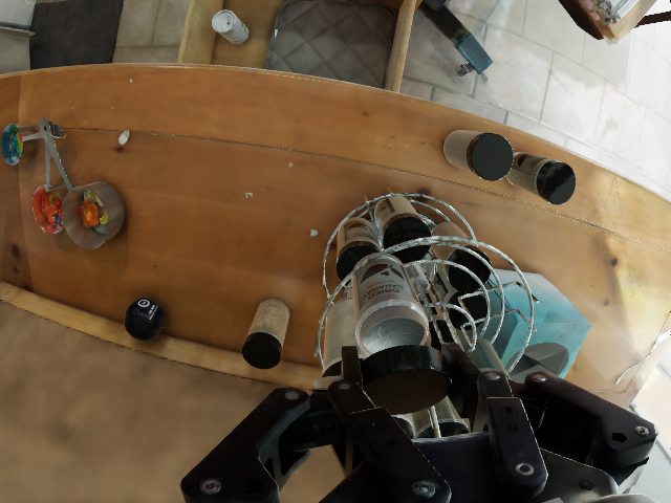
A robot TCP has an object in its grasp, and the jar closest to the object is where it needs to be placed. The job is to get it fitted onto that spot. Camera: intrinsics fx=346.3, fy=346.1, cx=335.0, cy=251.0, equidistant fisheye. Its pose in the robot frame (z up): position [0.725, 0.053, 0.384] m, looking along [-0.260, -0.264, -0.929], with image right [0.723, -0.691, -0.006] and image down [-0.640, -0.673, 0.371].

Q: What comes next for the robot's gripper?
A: Tilt the object's rear end 3 degrees to the right and 16 degrees nearer to the camera, pivoting on its leading end. Shift the object 7.2 mm further from the camera. Then push it straight on.
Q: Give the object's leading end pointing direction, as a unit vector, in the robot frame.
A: [0.18, 0.21, -0.96]
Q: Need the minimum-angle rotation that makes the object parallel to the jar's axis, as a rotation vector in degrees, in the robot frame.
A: [-12, 10, 0]
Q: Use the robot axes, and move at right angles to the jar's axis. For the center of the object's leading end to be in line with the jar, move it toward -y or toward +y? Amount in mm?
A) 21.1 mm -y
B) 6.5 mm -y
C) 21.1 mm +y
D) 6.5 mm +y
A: B
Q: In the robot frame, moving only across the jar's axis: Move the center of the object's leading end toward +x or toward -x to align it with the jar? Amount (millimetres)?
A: -x, 3.1 mm
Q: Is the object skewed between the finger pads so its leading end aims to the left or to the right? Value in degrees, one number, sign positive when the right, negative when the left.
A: 0
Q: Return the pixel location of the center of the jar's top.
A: (396, 346)
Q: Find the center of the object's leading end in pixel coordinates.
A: (401, 372)
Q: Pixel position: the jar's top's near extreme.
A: (389, 317)
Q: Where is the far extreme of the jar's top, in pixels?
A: (402, 372)
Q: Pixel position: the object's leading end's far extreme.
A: (406, 392)
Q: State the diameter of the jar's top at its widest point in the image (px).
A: 73 px
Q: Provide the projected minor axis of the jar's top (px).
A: 56 px
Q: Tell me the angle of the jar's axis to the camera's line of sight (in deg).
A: 39 degrees
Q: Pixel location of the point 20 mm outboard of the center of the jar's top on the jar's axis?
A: (401, 370)
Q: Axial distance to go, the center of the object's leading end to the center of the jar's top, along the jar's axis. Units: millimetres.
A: 29.1 mm
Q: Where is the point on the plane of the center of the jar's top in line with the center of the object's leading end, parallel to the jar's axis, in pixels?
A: (393, 336)
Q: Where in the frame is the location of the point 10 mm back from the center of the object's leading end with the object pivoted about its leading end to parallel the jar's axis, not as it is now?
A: (404, 386)
